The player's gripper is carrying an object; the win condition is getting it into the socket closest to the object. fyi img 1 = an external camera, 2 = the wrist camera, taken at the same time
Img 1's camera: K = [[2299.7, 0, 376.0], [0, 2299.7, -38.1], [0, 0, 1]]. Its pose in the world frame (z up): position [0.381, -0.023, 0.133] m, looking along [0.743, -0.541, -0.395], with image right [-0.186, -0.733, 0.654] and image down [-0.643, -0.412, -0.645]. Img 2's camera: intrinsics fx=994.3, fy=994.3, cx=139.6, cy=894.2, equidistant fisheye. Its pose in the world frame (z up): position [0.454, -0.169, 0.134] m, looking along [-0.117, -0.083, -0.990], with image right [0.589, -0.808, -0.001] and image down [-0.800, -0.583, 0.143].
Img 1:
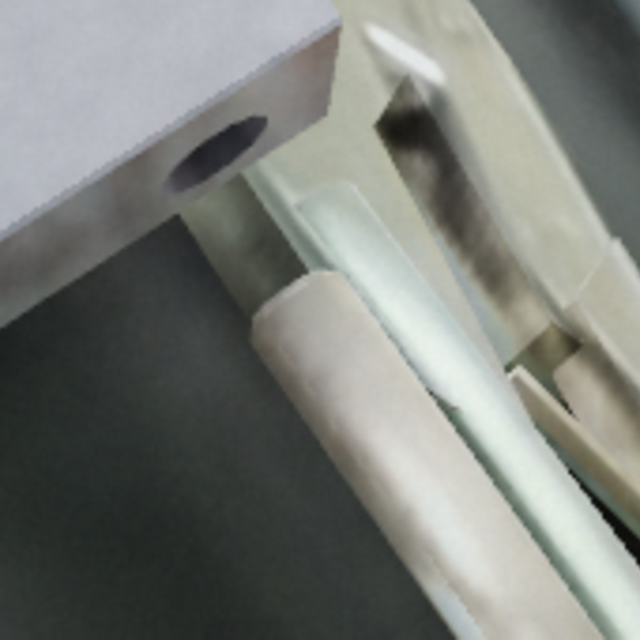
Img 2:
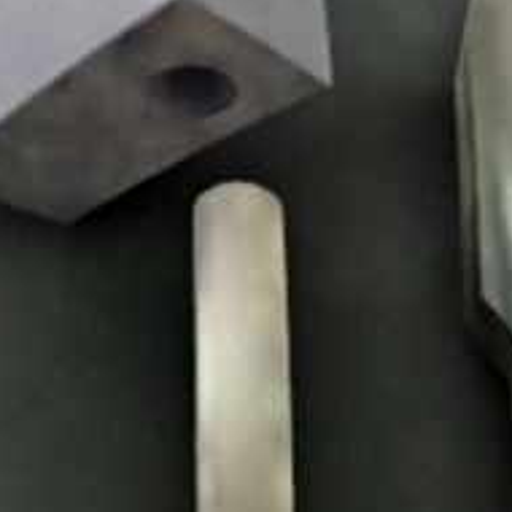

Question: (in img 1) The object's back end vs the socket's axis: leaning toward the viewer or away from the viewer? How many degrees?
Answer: away, 0.3°

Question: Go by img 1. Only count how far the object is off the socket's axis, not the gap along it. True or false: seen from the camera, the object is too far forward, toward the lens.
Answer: False
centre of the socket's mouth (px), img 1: x=215, y=154
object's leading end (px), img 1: x=287, y=295
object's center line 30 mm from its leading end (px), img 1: x=488, y=580
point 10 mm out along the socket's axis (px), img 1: x=280, y=246
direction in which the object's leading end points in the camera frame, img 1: [-0.58, -0.77, 0.28]
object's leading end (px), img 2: x=237, y=198
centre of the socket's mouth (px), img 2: x=191, y=92
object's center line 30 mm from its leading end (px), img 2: x=243, y=426
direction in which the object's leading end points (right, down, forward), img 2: [0.00, -0.99, -0.15]
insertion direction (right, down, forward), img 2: [0.00, -0.99, -0.14]
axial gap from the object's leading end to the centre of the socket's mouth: 12.4 mm
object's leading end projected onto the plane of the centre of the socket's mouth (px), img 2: x=234, y=119
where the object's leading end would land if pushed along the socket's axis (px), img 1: x=209, y=185
